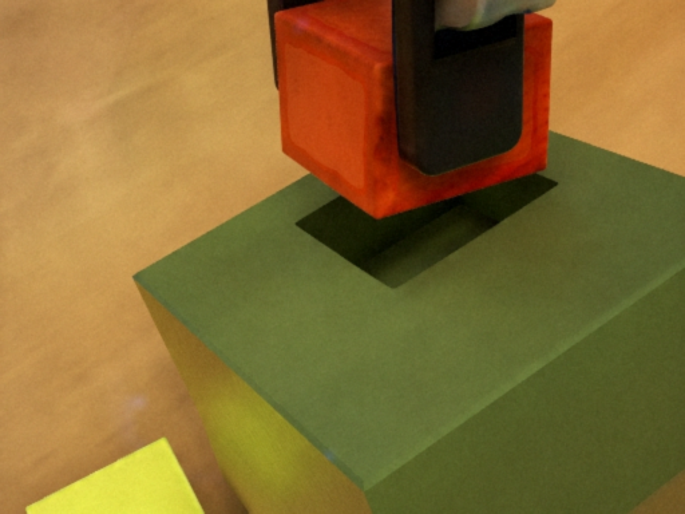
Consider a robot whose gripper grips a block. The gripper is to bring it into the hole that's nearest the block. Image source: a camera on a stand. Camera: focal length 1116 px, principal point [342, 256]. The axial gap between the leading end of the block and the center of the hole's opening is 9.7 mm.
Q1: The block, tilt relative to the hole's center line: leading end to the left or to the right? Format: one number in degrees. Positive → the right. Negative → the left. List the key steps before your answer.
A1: Leading end at [409, 162]
10 mm back along its center line: [408, 112]
If it were straight, that would be at [395, 116]
The difference has a component of 14.3 px to the right
At about 5.38 px/mm, that's 14.3 / 5.38 = 2.7 mm
Its back end leans asin(2.7 / 10) = 16° that way, so its leading end points to the left
Answer: -16
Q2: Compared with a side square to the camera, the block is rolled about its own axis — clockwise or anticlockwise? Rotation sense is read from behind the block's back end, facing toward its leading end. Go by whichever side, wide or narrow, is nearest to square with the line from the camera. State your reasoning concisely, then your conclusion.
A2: Across its leading end, its midline runs from [323, 185] to [488, 140]
Square to the camera, that would run from [310, 163] to [508, 160]
So it's rolled about 33° anticlockwise
Answer: anticlockwise
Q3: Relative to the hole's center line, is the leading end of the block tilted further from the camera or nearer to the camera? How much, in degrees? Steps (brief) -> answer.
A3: If it were straight, the block would be seen about 63° from end-on
It's seen about 67° from end-on
Its back end leans 67 - 63 = 4° further from the camera, so its leading end points nearer to the camera
Answer: 4° nearer
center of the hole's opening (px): [419, 205]
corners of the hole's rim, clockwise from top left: [289, 224], [441, 135], [561, 183], [394, 290]
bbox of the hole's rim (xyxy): [289, 135, 561, 290]
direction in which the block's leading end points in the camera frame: [0.04, 0.88, 0.47]
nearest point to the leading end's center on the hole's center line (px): [406, 162]
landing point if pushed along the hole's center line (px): [422, 204]
